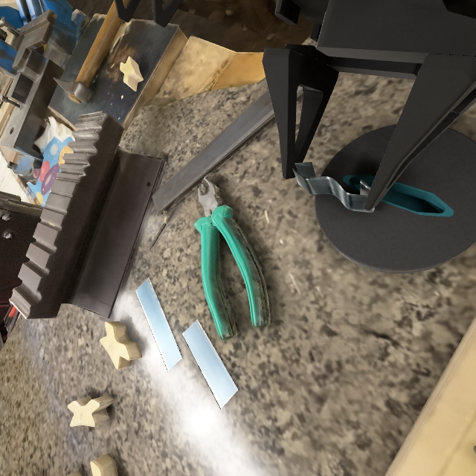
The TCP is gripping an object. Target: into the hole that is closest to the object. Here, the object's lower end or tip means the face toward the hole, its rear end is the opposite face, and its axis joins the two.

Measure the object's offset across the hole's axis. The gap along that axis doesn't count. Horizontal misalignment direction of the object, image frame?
left

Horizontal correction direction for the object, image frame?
right

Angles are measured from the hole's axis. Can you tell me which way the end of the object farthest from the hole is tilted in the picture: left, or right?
Right

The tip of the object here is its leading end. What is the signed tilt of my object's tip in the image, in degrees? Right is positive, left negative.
-7°

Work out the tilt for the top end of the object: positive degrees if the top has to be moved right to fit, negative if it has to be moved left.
-7°

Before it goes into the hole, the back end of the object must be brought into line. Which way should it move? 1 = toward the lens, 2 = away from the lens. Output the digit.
1

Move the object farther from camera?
No

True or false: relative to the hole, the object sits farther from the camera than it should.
True
